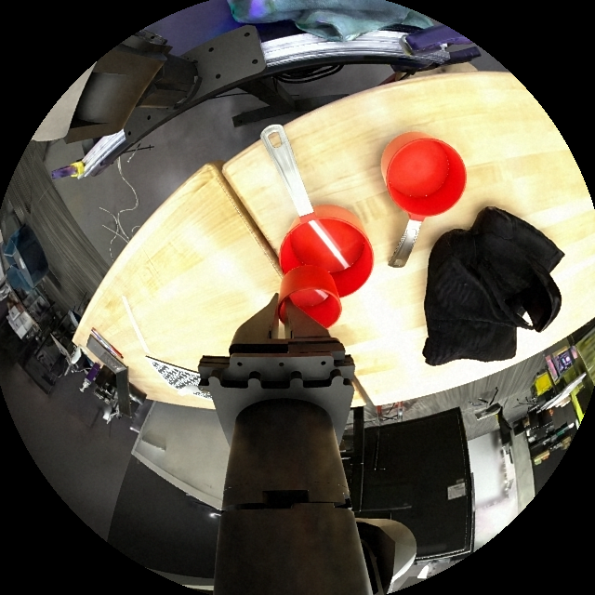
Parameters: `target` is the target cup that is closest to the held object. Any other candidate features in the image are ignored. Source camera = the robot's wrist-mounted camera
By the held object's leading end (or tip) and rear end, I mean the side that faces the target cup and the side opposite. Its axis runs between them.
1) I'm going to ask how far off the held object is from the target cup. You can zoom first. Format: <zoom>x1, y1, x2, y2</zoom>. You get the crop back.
<zoom>210, 120, 450, 360</zoom>
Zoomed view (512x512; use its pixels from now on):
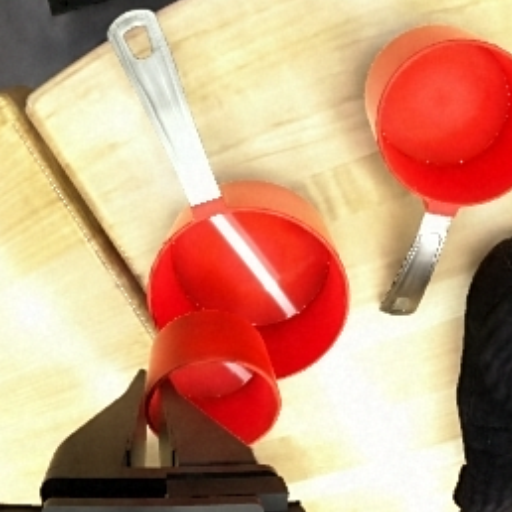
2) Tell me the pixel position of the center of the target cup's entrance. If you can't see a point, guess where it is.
(248, 305)
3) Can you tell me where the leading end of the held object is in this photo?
(207, 356)
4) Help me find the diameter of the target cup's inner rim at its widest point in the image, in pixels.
194 px
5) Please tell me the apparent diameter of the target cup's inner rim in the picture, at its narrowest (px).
167 px
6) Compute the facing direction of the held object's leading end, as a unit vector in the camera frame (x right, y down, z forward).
[-0.03, -0.65, 0.76]
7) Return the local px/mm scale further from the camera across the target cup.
2.0
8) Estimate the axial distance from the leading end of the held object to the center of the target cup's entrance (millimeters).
9 mm
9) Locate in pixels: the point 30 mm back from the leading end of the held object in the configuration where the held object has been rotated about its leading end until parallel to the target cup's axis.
(199, 402)
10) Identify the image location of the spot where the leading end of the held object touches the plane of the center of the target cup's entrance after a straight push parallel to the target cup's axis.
(209, 344)
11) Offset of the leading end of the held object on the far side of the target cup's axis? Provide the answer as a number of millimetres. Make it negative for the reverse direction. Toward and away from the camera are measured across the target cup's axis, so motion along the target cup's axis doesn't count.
23
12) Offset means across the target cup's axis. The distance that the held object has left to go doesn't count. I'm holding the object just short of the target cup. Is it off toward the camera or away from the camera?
It's off away from the camera.
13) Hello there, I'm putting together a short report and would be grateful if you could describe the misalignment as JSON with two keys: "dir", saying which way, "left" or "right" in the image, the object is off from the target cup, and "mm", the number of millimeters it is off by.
{"dir": "left", "mm": 15}
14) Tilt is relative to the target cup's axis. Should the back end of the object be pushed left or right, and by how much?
Left, 10°
